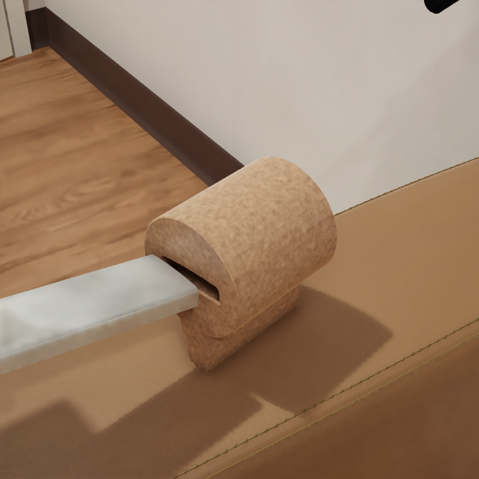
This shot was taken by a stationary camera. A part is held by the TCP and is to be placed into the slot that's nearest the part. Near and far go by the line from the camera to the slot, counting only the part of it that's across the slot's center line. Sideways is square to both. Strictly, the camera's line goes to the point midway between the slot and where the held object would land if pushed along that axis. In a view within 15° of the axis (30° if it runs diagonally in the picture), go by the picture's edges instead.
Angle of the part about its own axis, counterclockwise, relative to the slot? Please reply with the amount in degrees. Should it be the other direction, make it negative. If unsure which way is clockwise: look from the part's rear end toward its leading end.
1
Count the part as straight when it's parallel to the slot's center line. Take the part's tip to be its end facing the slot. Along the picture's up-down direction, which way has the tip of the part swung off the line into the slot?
Downward
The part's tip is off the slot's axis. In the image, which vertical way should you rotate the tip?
Up
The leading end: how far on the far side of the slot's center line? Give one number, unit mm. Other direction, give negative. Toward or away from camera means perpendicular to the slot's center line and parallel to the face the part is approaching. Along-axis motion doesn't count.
0.0
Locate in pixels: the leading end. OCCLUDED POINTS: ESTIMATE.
(174, 277)
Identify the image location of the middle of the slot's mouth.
(189, 278)
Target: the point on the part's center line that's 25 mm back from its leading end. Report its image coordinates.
(112, 297)
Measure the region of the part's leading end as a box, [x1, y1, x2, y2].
[150, 254, 199, 303]
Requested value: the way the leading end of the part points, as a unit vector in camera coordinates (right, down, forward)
[0.77, -0.23, 0.60]
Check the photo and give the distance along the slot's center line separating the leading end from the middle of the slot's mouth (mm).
4.8
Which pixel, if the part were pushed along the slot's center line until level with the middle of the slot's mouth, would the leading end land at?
(184, 271)
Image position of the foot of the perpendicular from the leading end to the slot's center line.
(179, 285)
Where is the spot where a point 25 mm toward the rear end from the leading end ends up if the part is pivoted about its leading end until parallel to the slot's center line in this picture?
(119, 313)
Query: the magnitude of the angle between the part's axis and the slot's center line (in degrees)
13
